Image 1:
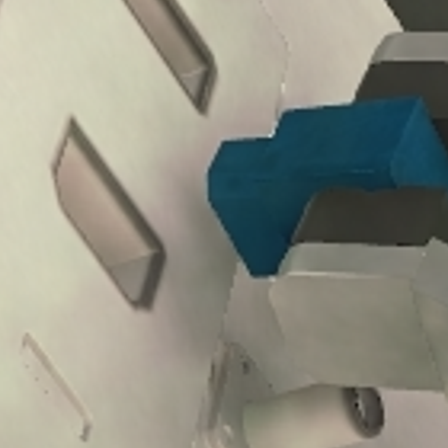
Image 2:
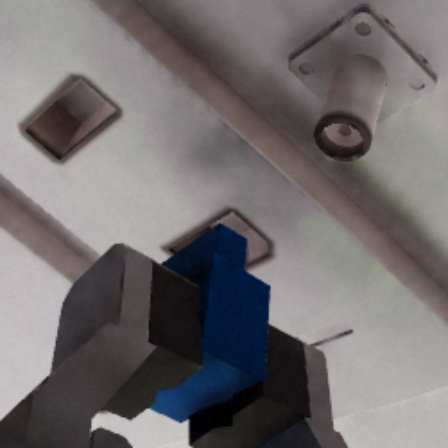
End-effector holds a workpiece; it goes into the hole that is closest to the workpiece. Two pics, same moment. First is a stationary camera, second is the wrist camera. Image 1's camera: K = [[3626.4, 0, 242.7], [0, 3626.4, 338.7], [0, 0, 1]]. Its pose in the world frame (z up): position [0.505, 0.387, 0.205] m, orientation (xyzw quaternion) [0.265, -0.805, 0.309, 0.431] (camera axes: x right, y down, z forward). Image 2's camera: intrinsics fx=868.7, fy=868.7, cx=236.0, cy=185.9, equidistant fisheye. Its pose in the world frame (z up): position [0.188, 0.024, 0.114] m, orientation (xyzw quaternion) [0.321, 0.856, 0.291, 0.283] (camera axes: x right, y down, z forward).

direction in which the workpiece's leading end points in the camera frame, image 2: [0.08, -0.74, 0.66]
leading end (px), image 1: (240,215)

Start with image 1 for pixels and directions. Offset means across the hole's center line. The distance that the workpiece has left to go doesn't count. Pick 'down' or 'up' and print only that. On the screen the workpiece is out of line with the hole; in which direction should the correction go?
up

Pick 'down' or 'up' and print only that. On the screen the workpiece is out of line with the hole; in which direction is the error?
down
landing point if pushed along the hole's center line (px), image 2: (226,209)
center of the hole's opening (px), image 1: (108,221)
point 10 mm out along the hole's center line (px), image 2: (203,291)

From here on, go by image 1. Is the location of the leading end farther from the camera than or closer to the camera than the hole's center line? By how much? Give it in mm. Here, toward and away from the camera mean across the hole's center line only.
11 mm farther

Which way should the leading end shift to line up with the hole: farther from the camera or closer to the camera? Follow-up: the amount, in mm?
11 mm closer

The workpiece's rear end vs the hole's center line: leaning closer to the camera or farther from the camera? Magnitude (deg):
6° closer

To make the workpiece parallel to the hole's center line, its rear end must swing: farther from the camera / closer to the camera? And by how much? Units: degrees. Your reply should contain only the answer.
6° farther
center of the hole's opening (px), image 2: (220,250)
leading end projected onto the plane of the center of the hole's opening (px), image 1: (160,242)

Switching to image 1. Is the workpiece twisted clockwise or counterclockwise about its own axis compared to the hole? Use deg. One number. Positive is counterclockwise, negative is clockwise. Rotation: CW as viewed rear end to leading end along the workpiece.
1

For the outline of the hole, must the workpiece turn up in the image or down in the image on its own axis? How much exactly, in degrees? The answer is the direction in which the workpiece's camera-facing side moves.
1° up
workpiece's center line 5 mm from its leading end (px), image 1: (277,212)
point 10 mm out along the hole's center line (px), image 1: (182,195)
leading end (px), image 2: (206,254)

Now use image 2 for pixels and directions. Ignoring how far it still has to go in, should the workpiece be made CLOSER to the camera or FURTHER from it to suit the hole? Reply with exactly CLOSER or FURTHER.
FURTHER
